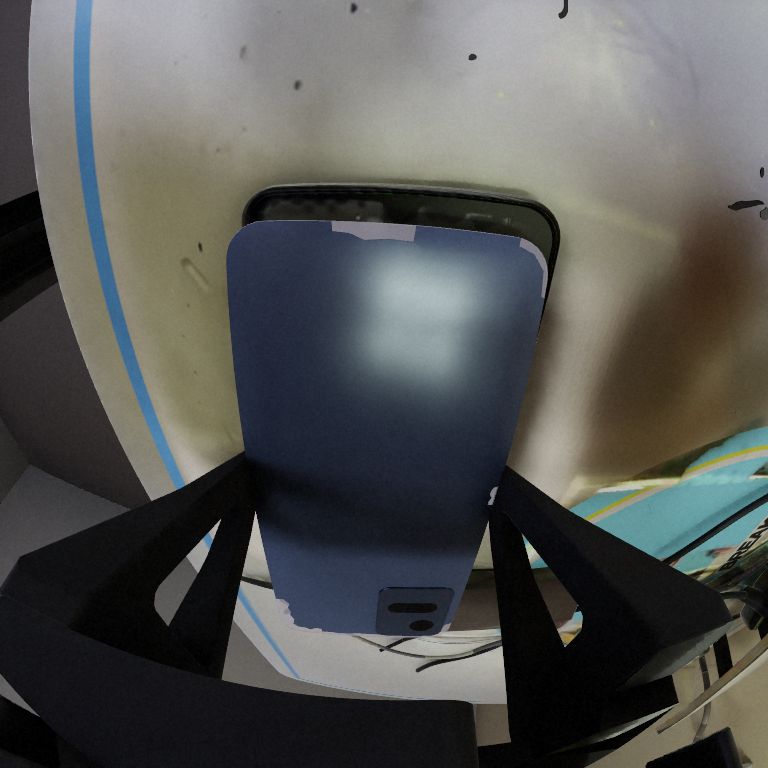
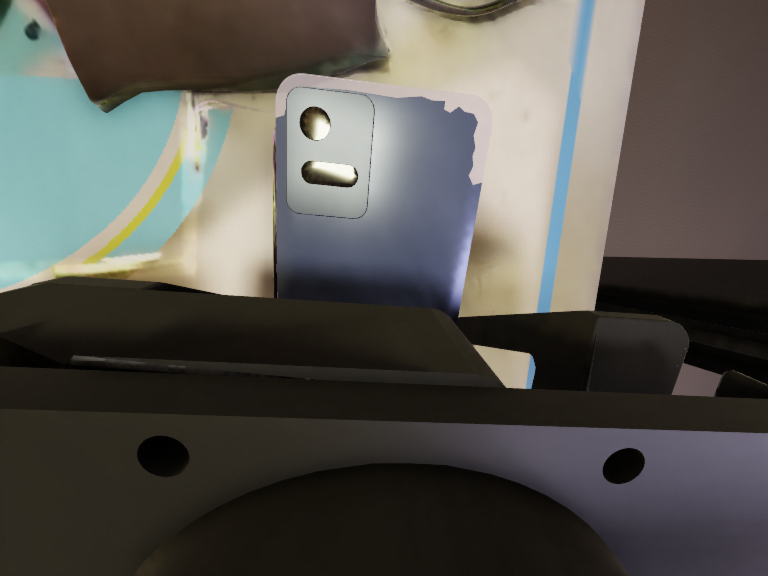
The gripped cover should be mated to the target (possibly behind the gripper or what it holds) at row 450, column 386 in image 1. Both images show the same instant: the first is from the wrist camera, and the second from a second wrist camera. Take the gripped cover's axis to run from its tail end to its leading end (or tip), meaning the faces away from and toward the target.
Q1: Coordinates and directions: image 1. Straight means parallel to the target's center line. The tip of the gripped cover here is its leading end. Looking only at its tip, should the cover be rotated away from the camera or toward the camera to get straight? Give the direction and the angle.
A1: Toward the camera, 12°
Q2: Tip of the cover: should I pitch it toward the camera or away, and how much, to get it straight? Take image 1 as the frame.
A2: Toward, 12°
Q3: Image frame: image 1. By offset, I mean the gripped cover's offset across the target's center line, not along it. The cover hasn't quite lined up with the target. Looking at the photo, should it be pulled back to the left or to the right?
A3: It should be pulled back to the right.
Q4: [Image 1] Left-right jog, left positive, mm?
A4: -1 mm
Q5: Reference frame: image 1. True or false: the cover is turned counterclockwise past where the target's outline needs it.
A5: False
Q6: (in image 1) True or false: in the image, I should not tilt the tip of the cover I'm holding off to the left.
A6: True
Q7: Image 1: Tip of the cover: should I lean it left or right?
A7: Right.
